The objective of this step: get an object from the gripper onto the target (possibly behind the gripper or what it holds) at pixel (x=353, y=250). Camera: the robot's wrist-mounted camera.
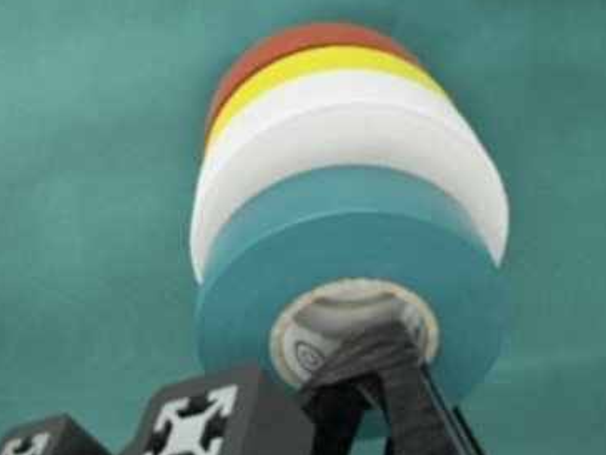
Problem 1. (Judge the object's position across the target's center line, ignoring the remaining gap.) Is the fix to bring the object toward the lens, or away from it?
Toward the lens, 10 mm.

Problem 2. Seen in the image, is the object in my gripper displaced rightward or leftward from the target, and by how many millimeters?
Leftward, 3 mm

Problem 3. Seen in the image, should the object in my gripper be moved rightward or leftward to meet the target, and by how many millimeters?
Rightward, 3 mm
